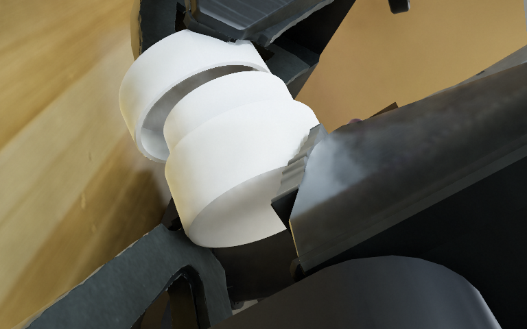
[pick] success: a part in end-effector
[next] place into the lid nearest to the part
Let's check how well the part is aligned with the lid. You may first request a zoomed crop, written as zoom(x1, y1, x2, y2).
zoom(60, 0, 370, 310)
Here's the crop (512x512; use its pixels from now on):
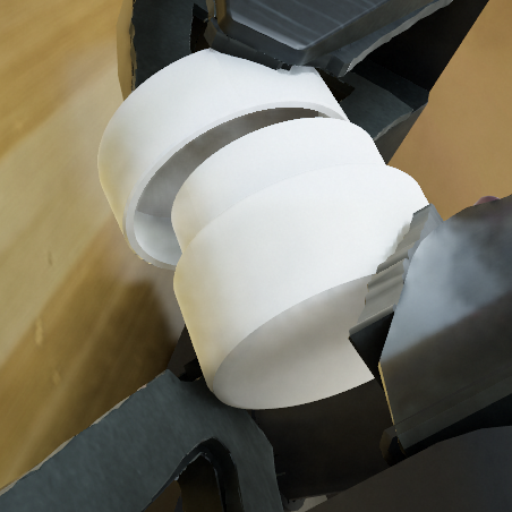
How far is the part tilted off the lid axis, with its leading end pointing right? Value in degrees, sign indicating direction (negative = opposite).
5.1
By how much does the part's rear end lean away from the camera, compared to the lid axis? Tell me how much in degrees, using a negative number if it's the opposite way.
0.6
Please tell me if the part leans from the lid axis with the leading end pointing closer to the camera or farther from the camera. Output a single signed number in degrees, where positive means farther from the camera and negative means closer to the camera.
-0.6
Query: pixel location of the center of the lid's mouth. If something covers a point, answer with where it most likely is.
[245, 193]
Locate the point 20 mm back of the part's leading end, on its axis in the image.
[332, 319]
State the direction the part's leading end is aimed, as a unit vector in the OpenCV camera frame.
[-0.37, -0.82, 0.43]
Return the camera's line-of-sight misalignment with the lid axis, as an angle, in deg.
56.6 degrees
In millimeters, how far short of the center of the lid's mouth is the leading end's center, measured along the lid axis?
1.8 mm
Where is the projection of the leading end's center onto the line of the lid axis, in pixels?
[251, 203]
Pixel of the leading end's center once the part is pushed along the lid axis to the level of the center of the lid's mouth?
[271, 182]
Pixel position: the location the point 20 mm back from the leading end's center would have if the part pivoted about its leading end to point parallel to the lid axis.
[345, 312]
